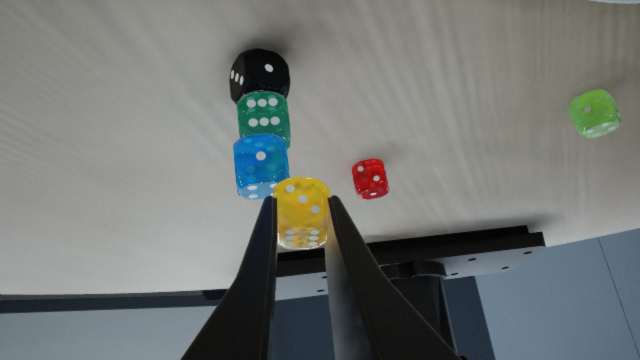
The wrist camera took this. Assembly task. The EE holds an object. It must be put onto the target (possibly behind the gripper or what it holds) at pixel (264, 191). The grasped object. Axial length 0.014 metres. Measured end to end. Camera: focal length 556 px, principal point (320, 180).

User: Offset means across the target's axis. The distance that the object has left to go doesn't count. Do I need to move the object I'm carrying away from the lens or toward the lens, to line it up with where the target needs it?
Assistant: I need to move it away from the lens.
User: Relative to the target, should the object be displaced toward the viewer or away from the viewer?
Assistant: Away from the viewer
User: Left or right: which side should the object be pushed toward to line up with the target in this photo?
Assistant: left
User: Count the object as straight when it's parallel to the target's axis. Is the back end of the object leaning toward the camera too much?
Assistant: Yes
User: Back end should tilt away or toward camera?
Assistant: away
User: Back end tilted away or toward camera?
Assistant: toward
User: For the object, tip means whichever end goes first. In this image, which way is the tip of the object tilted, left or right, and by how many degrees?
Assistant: Right, 5.2 degrees
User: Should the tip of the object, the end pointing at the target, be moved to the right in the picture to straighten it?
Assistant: No
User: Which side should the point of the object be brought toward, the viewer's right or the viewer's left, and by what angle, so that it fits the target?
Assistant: The viewer's left, 5.2°
